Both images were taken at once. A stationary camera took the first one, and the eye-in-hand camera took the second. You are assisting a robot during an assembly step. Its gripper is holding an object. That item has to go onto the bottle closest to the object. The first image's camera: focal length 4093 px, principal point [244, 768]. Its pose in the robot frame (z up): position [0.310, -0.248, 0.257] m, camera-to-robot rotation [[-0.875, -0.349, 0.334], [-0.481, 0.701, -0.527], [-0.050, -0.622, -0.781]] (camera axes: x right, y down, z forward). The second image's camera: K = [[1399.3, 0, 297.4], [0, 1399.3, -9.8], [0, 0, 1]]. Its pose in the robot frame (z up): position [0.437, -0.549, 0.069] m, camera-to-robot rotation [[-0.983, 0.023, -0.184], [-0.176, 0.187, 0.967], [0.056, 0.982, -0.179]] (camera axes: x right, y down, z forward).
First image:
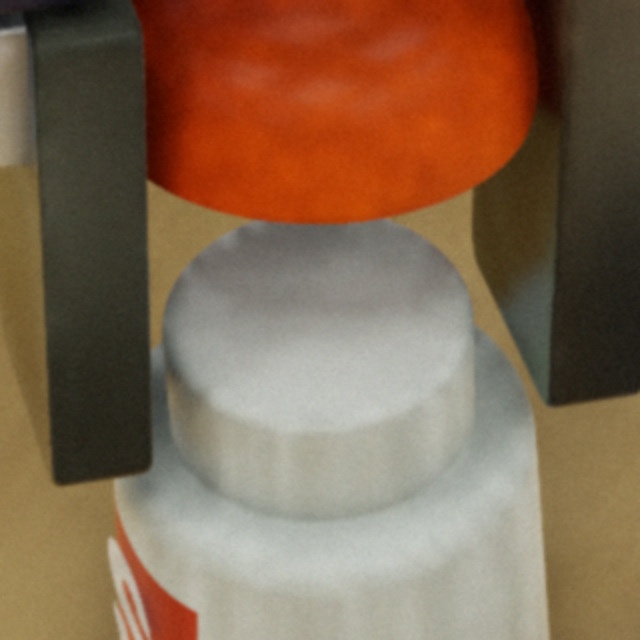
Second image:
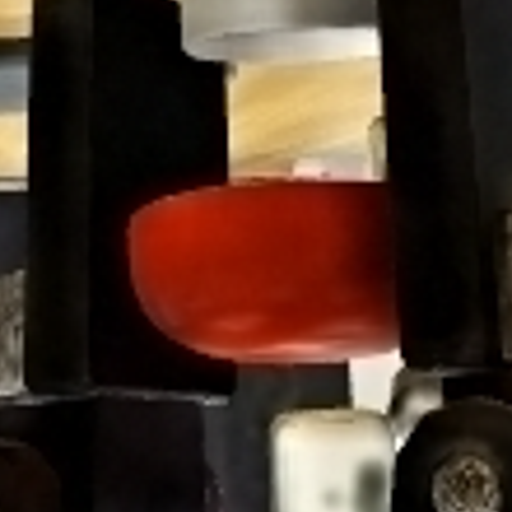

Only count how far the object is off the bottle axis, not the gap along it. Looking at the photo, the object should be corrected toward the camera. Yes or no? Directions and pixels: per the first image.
Yes
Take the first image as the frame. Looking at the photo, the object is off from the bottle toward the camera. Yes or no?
No
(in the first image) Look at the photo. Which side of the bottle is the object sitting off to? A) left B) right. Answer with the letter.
B
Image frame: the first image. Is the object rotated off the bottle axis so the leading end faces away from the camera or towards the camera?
Towards
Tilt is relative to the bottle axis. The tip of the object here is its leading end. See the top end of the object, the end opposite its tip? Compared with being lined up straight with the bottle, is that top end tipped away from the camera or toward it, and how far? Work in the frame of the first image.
Away from the camera, 9 degrees.
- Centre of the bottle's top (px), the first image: [316, 312]
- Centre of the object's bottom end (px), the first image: [318, 105]
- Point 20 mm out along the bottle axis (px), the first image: [305, 99]
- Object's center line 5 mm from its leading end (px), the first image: [317, 42]
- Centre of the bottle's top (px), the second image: [302, 48]
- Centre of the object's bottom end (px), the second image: [302, 214]
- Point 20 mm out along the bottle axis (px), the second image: [315, 271]
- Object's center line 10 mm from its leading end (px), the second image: [307, 333]
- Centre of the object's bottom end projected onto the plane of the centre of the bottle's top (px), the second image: [292, 41]
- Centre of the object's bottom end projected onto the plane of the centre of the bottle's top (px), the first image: [325, 263]
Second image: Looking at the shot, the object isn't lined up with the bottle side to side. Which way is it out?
Left
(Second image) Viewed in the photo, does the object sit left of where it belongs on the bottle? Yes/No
Yes
